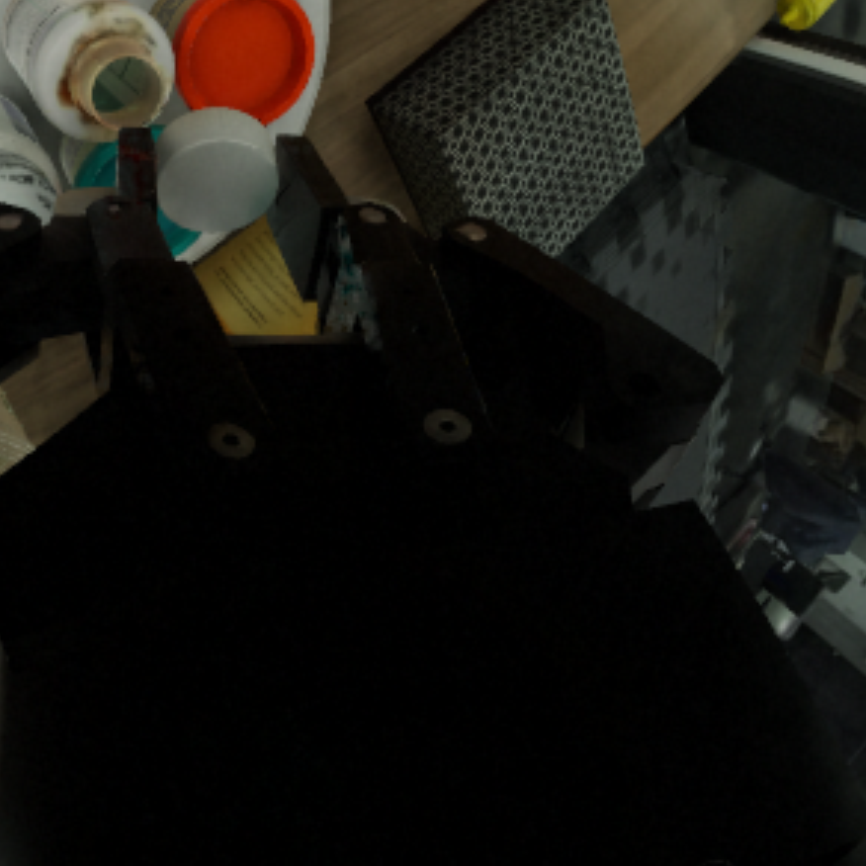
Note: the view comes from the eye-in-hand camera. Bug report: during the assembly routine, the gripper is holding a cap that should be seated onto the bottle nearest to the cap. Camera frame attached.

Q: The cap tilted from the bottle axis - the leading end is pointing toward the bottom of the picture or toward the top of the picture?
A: Up
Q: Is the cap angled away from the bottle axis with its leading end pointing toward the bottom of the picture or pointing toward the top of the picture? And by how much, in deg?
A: 18° up
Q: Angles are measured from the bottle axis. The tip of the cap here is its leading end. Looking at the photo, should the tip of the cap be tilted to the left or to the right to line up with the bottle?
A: To the left.
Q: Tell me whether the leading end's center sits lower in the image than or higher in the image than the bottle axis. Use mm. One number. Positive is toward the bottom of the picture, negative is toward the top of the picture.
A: 5
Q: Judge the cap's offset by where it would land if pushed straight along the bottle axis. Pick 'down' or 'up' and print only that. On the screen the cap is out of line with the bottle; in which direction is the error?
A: down
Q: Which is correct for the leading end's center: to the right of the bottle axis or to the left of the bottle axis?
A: Right
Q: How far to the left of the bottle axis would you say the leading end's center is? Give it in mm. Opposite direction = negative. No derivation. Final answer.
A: -9
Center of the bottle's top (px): (127, 92)
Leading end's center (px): (212, 156)
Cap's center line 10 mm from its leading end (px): (216, 185)
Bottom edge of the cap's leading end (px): (208, 202)
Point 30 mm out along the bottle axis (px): (164, 127)
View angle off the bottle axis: 22°
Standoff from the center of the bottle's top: 37 mm
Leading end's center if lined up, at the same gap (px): (175, 136)
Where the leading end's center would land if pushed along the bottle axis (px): (159, 110)
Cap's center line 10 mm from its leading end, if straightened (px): (230, 172)
